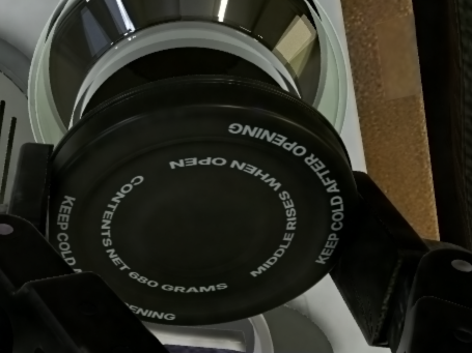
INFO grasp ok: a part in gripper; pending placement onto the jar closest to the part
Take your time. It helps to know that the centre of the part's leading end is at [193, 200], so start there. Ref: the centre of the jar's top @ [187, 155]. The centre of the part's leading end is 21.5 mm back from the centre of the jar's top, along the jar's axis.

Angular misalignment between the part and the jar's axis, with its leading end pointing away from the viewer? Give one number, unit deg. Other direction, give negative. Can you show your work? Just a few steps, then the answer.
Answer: If it were straight, the part would be seen about 30° from end-on
It's seen about 44° from end-on
Its back end leans 44 - 30 = 14° away from the viewer, so its leading end points toward the viewer
So: -14

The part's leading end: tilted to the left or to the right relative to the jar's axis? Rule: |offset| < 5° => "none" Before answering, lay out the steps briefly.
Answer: Leading end at [193, 200]
10 mm back along its center line: [198, 233]
If it were straight, that would be at [195, 224]
The difference has a component of 2.2 px to the right
At about 4.83 px/mm, that's 2.2 / 4.83 = 0.5 mm
Its back end leans asin(0.5 / 10) = 3° that way, so its leading end points to the left
So: none
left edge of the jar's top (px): [66, 163]
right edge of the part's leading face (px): [350, 186]
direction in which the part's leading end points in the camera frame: [0.02, -0.64, 0.77]
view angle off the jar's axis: 26°
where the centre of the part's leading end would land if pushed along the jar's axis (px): [190, 156]
